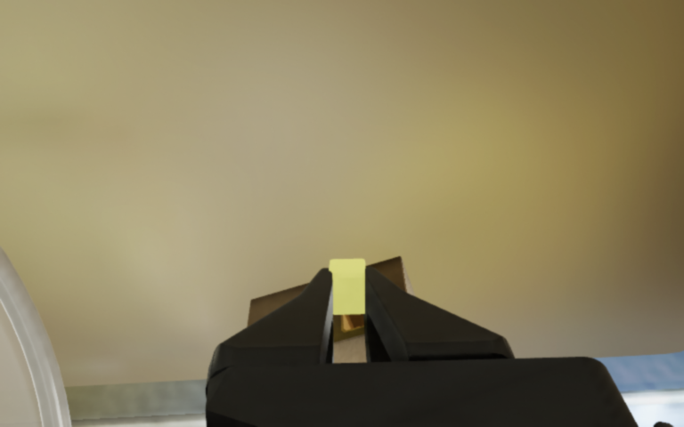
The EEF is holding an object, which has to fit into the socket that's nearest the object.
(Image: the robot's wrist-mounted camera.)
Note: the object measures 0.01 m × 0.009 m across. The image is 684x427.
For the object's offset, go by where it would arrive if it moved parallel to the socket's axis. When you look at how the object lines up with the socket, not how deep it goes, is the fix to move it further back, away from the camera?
Yes
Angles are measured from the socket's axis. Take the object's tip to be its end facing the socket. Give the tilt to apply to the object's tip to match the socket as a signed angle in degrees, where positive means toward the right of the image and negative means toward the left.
+16°
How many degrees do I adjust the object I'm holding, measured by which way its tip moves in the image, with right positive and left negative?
16°
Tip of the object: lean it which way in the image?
Right
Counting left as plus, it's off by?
2.7 mm
